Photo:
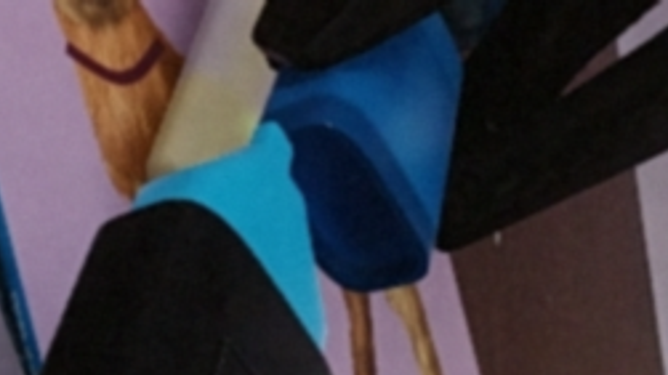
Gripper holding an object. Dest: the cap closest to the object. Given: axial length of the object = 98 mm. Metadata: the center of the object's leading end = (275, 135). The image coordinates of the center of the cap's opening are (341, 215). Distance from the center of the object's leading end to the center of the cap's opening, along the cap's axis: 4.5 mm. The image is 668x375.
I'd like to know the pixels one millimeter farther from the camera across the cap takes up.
6.2

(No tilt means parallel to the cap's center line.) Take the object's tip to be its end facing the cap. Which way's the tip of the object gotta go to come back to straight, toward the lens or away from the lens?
Toward

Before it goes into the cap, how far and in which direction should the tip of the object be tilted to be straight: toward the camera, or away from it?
6° toward the camera

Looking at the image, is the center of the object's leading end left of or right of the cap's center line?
left

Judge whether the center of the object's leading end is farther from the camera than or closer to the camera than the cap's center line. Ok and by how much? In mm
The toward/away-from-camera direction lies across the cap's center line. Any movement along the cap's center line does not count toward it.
14 mm closer

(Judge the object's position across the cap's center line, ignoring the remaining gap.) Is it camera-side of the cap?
Yes.

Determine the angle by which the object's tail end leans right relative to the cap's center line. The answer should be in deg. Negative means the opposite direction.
1
